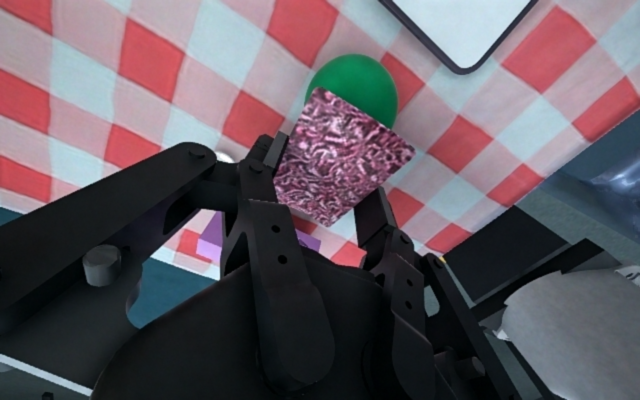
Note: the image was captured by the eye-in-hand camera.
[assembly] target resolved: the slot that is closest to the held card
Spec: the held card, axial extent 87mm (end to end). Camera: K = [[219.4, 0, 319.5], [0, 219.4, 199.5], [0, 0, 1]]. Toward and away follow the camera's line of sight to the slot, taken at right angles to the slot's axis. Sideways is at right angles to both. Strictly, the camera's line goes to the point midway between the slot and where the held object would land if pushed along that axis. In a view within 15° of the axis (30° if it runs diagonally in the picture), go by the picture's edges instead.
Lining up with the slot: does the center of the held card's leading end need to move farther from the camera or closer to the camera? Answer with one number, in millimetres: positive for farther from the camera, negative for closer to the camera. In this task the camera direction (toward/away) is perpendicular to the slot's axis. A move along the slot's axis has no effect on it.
3.8
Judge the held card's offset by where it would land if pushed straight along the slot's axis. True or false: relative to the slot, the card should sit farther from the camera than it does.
True
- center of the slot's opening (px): (279, 230)
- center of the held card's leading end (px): (295, 210)
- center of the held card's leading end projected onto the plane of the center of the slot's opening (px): (277, 234)
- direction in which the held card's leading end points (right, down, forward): [-0.47, 0.51, 0.72]
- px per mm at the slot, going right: 1.1
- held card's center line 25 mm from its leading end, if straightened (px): (309, 191)
